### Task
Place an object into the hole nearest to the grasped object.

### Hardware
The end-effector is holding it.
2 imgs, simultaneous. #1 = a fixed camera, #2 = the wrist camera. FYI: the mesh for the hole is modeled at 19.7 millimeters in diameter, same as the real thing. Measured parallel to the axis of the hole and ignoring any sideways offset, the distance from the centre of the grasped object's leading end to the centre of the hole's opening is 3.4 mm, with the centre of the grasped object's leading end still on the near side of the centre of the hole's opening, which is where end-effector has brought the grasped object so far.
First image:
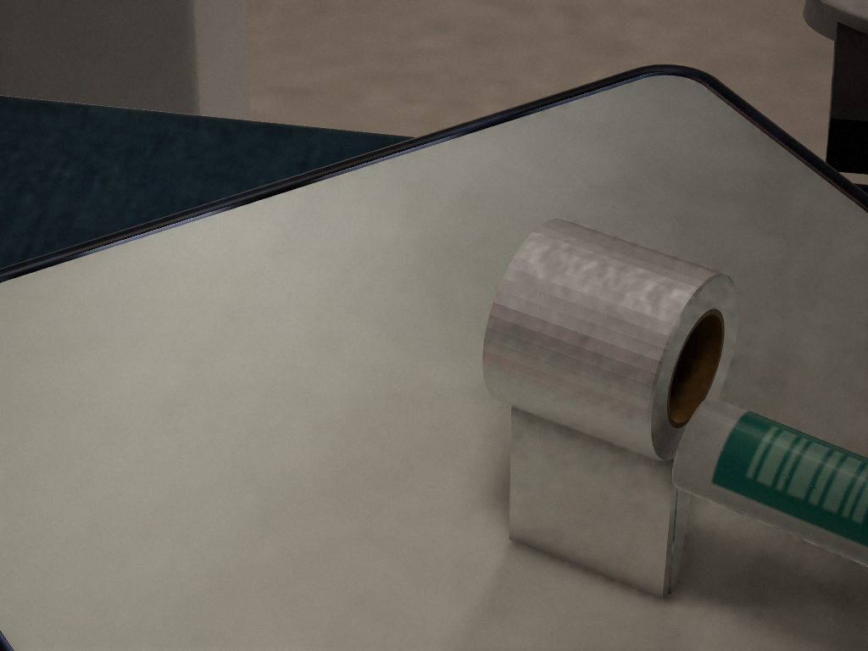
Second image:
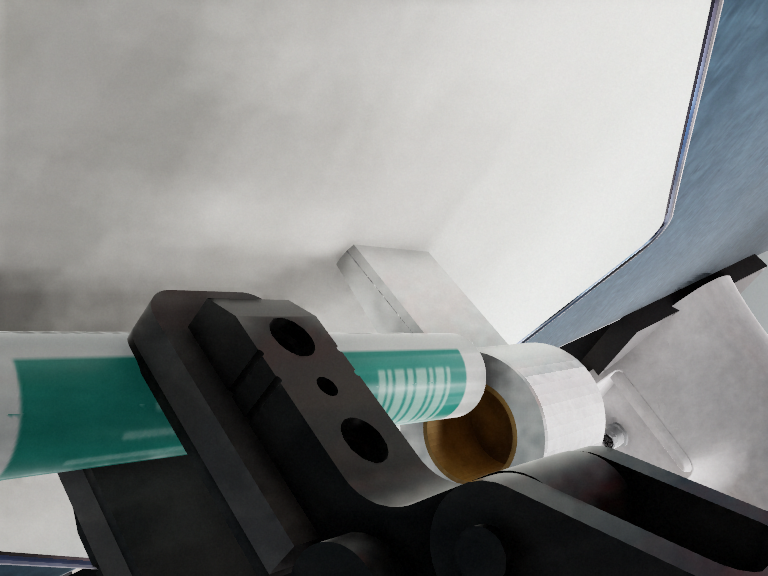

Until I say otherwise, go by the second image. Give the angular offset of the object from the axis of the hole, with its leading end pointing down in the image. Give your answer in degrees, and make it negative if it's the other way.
3

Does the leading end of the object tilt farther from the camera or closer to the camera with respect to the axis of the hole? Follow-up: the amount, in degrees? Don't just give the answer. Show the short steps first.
If it were straight, the object would be seen about 30° from end-on
It's seen about 33° from end-on
Its back end leans 33 - 30 = 3° farther from the camera, so its leading end points closer to the camera
Answer: closer, 3°
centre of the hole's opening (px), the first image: (696,368)
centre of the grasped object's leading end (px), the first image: (693,441)
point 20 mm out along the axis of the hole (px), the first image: (801,405)
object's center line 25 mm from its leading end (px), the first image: (825,495)
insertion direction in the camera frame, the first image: [-0.86, -0.31, 0.42]
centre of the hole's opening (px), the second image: (468,432)
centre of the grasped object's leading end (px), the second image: (451,375)
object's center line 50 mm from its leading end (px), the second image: (272,387)
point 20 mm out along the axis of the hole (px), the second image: (416,446)
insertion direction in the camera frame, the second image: [0.57, 0.01, 0.82]
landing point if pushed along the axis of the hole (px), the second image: (459,373)
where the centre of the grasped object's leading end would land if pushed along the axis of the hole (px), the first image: (675,434)

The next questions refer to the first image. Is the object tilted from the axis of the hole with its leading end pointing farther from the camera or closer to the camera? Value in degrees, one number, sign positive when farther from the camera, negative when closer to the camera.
-3

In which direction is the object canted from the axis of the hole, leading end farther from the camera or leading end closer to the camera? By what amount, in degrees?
closer, 3°
